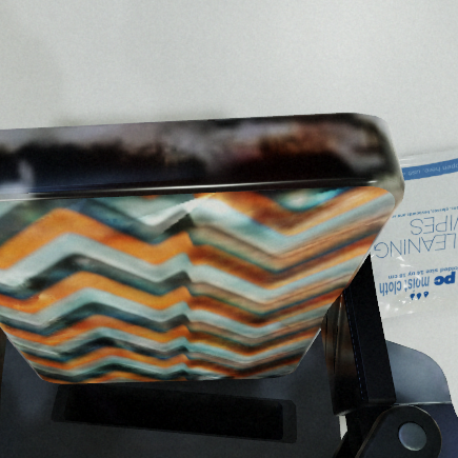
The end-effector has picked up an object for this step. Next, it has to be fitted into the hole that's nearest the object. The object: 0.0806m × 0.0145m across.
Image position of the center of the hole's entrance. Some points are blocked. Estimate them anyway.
[171, 410]
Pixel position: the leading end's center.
[166, 361]
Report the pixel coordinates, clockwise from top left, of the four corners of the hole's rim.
[70, 384], [282, 401], [283, 440], [62, 420]
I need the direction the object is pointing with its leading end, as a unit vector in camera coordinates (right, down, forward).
[0.06, 0.42, 0.90]
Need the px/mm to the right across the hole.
2.7
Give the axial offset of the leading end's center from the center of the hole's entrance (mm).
33
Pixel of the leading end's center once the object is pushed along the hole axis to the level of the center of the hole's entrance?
[170, 405]
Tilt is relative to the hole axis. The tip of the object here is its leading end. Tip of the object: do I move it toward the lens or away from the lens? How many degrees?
Toward the lens, 12.3°
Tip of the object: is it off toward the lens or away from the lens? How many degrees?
Away from the lens, 12.3°
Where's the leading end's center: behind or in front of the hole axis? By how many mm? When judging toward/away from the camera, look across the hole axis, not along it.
2 mm behind
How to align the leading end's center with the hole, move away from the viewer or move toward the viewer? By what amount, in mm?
2 mm toward
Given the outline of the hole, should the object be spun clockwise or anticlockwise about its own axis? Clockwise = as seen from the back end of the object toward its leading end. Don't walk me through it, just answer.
clockwise
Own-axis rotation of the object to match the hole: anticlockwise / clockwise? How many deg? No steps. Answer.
7.5° clockwise
